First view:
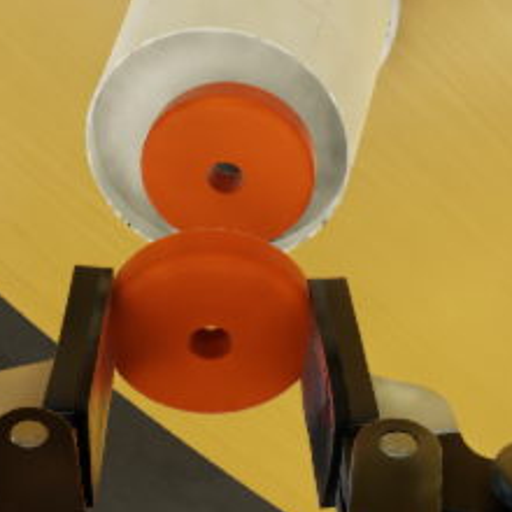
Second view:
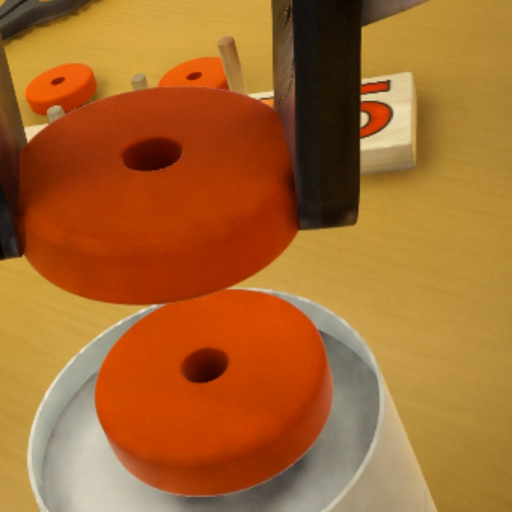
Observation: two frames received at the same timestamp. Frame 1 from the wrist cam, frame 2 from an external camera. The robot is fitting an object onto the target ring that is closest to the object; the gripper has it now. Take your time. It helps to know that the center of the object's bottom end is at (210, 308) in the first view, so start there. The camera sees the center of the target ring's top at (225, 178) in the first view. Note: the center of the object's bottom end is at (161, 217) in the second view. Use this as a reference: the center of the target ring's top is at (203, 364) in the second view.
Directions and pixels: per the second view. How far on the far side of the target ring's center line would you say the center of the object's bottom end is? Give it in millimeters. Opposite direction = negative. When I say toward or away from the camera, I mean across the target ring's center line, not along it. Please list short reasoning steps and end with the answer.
The second view: leading end at (161, 217), target ring at (203, 364)
The first view: leading end at (210, 308), target ring at (225, 178)
Let g be the gap along the axis, d the offset away from the second view's camera, and s the offset to the right in the second view
s ≈ 1.4 mm
In the second view it looks 19.7 mm out along the axis: 0.73 g + 0.68 d = 19.7
In the first view it looks 23.8 mm out along the axis: 0.52 g - 0.8 d - 0.3 s = 23.8
Solving: g = 34.4 mm, d = -7.9 mm
=> -7.9
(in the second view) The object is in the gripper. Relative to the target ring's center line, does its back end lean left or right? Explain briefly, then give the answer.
Leading end at (161, 217)
10 mm back along its center line: (151, 152)
If it were straight, that would be at (139, 155)
The difference has a component of 12.5 px right
At about 8.02 px/mm, that's 12.5 / 8.02 = 1.6 mm
Its back end leans asin(1.6 / 10) = 9° that way, so its leading end points left
=> right
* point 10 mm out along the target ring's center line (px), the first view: (217, 203)
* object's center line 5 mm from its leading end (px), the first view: (210, 326)
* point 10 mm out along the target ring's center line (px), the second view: (187, 318)
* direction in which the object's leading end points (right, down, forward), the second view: [0.15, 0.80, 0.59]
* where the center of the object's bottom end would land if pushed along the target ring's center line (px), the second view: (224, 395)
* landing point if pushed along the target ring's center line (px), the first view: (235, 210)
